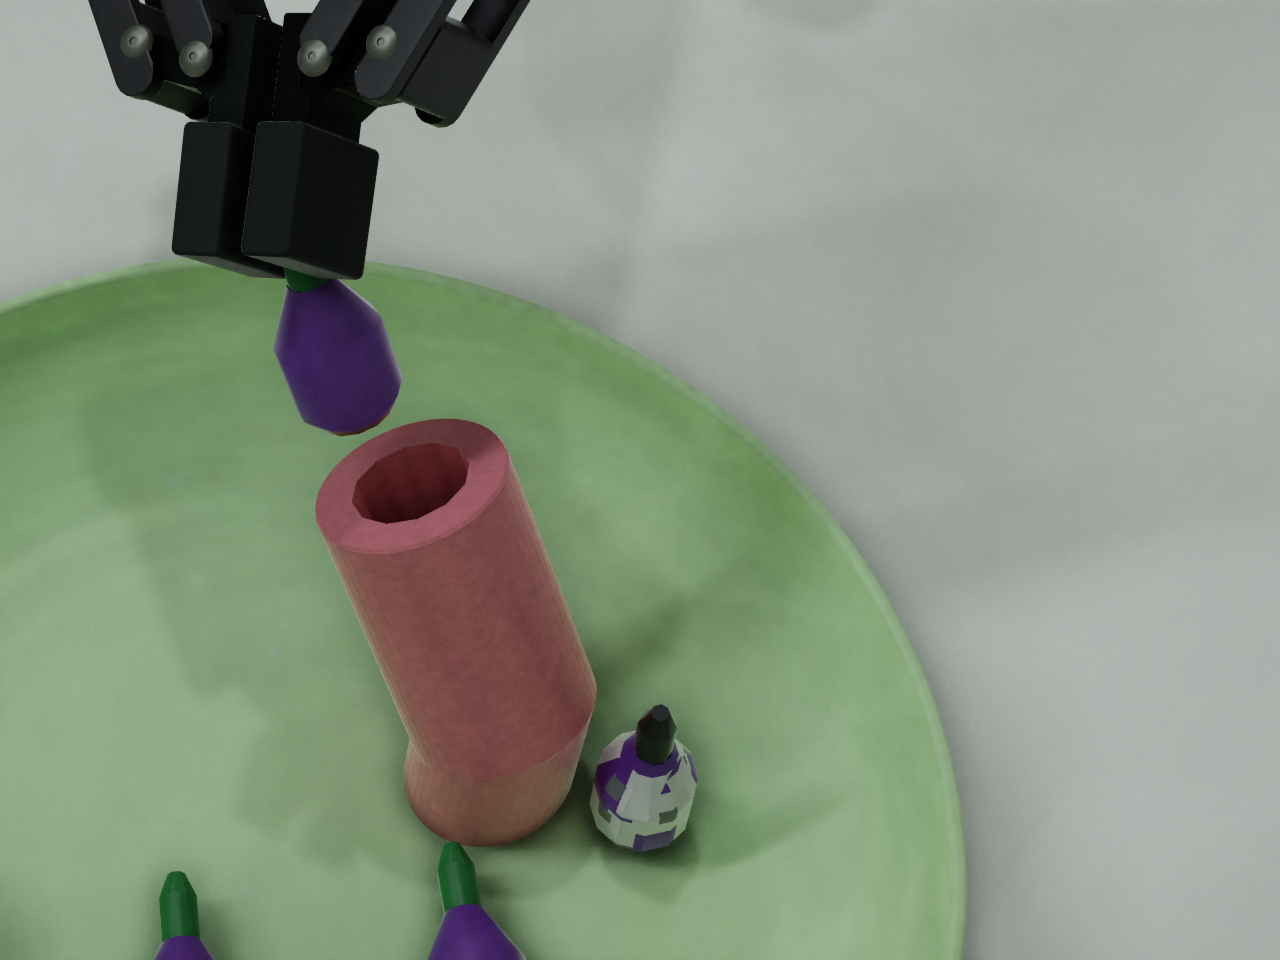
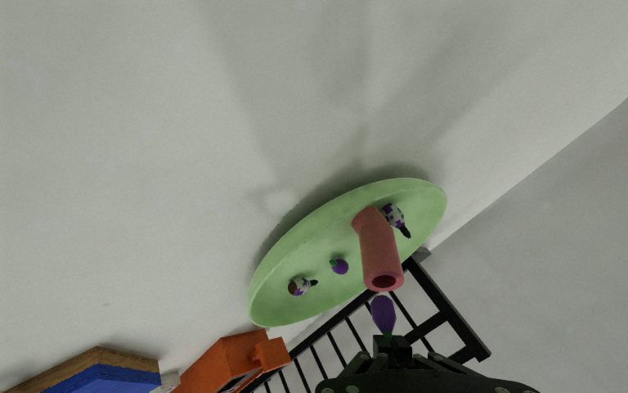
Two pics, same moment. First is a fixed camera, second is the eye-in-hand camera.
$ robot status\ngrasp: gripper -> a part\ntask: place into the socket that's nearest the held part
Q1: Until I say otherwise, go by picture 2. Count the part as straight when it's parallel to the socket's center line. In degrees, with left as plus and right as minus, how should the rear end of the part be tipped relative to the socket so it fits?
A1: +2°
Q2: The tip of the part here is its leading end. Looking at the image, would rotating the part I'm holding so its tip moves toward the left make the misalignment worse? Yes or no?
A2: Yes
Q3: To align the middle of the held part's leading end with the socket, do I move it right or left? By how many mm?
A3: Right, 4.0 mm
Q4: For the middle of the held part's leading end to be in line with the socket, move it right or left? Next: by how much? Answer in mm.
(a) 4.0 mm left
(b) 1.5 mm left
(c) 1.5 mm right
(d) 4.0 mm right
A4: d
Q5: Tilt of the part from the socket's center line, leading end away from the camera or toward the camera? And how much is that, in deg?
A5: Away, 1°
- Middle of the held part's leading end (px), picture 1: (356, 412)
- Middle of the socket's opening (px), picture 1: (410, 482)
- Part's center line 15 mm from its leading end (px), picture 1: (324, 326)
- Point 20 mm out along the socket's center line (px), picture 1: (365, 372)
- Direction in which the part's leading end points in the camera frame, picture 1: [0.24, 0.77, 0.59]
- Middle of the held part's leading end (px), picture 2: (380, 298)
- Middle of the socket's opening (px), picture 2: (383, 281)
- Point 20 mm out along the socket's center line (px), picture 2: (388, 308)
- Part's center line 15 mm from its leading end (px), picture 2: (384, 320)
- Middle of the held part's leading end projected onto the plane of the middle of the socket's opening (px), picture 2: (378, 281)
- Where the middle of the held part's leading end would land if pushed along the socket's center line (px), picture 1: (385, 483)
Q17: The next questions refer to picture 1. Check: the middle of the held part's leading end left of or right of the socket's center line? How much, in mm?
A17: Left, 3.3 mm
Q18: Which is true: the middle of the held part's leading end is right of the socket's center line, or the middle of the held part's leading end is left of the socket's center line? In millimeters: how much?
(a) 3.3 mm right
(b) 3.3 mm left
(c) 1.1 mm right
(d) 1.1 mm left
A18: b
